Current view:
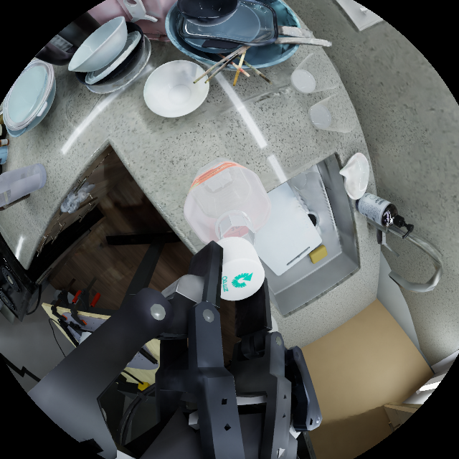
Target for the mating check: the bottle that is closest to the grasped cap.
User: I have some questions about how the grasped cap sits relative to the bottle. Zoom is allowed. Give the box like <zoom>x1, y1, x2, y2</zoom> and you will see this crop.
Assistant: <zoom>160, 210, 270, 320</zoom>
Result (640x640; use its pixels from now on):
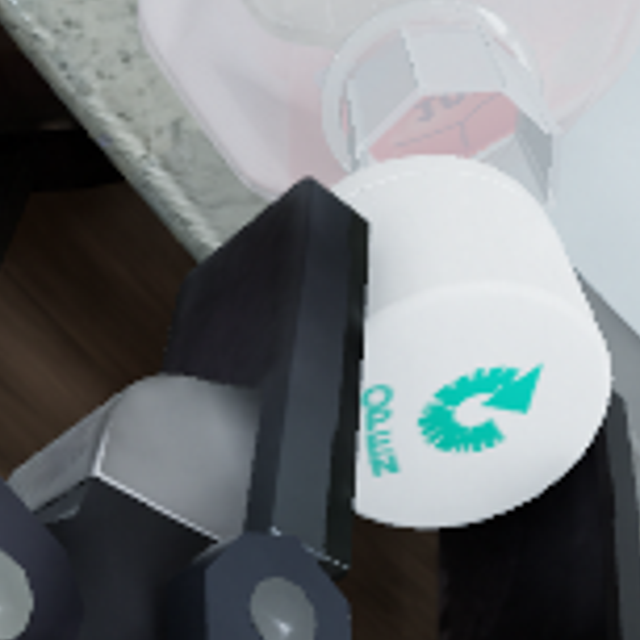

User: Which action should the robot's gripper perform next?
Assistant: Tilt the grasped cap's rear end 4.6 deg to the left, pivoting on its leading end. Move the grasped cap 9 mm to the right. Then guide it straight on.
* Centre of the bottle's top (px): (461,176)
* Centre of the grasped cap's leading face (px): (414,287)
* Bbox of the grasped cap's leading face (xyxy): [266, 153, 555, 402]
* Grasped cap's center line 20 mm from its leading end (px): (456,400)
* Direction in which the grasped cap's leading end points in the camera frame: [-0.19, -0.40, 0.90]
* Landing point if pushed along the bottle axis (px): (394,198)
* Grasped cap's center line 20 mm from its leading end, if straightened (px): (441,406)
